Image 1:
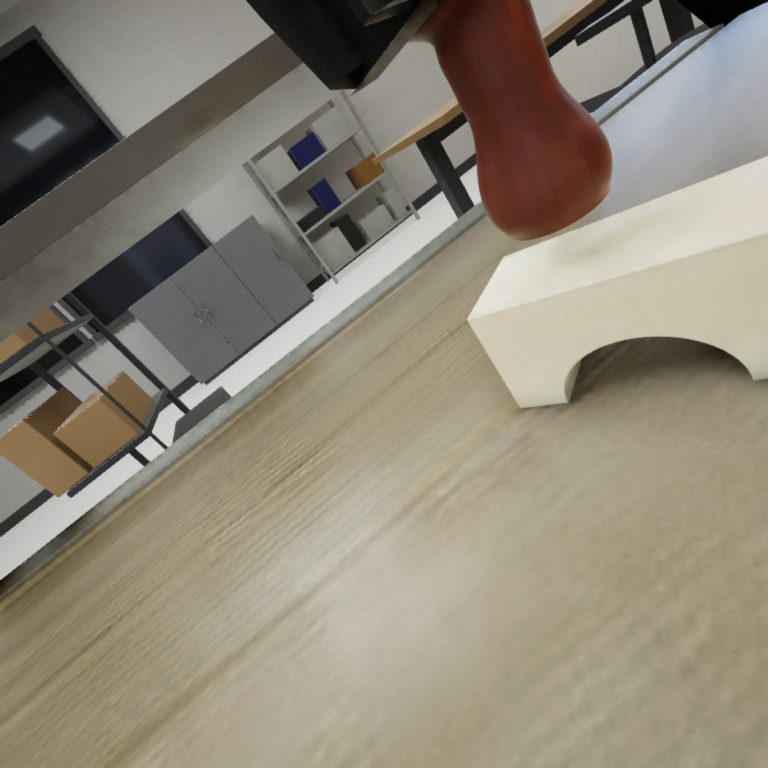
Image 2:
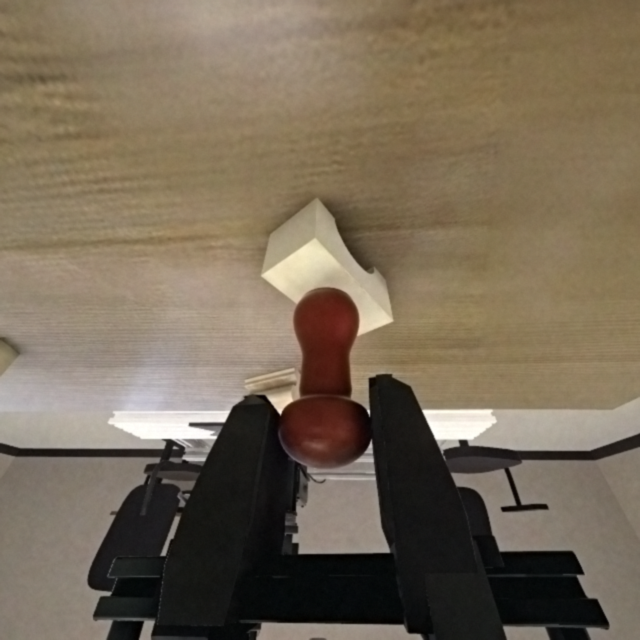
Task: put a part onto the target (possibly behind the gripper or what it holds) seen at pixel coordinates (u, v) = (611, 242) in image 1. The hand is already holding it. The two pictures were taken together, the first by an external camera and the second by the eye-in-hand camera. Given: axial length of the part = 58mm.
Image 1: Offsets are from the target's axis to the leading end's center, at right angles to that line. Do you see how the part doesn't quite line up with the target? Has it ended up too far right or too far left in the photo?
It's ended up too far left.
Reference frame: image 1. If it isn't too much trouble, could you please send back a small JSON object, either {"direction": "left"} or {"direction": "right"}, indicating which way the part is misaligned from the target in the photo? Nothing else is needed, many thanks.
{"direction": "left"}
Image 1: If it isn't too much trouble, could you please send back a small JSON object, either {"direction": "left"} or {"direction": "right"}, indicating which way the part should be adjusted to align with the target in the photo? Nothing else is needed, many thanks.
{"direction": "right"}
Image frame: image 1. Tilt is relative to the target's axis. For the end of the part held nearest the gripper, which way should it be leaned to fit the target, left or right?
left
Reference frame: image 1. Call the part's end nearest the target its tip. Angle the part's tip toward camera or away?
toward
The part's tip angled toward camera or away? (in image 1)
away
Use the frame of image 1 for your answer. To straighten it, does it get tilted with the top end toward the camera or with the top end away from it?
Top away
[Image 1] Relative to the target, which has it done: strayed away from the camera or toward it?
away
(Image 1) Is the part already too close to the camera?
No
